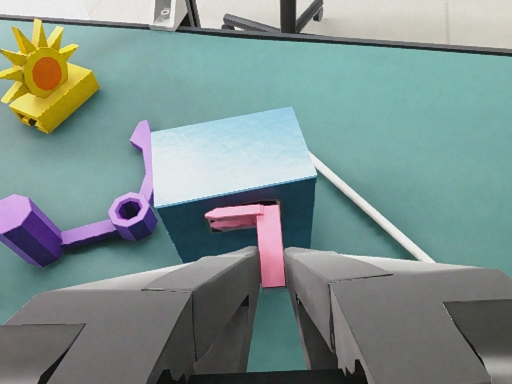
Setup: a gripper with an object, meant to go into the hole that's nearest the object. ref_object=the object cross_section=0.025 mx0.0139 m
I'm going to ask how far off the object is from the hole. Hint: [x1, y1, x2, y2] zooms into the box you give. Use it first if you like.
[150, 130, 290, 270]
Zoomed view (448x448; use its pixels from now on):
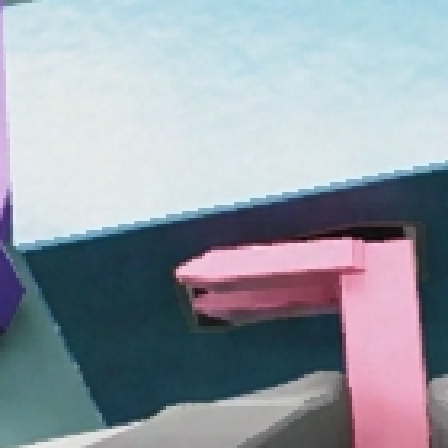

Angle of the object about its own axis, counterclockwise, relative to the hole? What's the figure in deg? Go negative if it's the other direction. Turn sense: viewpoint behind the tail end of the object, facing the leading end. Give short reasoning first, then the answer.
Across its leading end, its midline runs from [186, 276] to [413, 256]
Matched to the hole, that would run from [185, 275] to [413, 258]
So it's rolled about 2° counterclockwise
Answer: 2

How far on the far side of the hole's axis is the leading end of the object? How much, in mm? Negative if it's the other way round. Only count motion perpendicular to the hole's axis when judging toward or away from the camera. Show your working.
Leading end at [299, 266], hole at [303, 276]
Gap along the axis ≈ 4.1 mm
Pushed straight in, it lands at [292, 236]
Its miss has a component of 41.6 px toward the camera
Scale that way ≈ 4.88 px/mm
Offset = 41.6 / 4.88 = 8.5 mm
Answer: -8.5

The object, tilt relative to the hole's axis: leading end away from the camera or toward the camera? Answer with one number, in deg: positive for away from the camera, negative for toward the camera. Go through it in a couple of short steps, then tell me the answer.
If it were straight, the object would be seen about 57° from end-on
It's seen about 69° from end-on
Its tail end leans 69 - 57 = 12° away from the camera, so its leading end points toward the camera
Answer: -12

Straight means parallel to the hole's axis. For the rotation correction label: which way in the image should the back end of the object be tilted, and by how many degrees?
Right, 8°

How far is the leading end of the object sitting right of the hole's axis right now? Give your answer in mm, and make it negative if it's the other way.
-0.2

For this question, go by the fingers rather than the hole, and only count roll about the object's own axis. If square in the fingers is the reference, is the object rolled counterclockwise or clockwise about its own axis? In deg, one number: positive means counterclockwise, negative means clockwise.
0

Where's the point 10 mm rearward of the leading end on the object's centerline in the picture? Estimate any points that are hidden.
[304, 354]

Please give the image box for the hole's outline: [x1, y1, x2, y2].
[183, 226, 417, 327]

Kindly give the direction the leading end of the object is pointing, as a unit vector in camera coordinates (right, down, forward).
[-0.06, -0.91, 0.41]

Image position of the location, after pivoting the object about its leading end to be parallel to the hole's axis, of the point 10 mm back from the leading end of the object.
[315, 344]
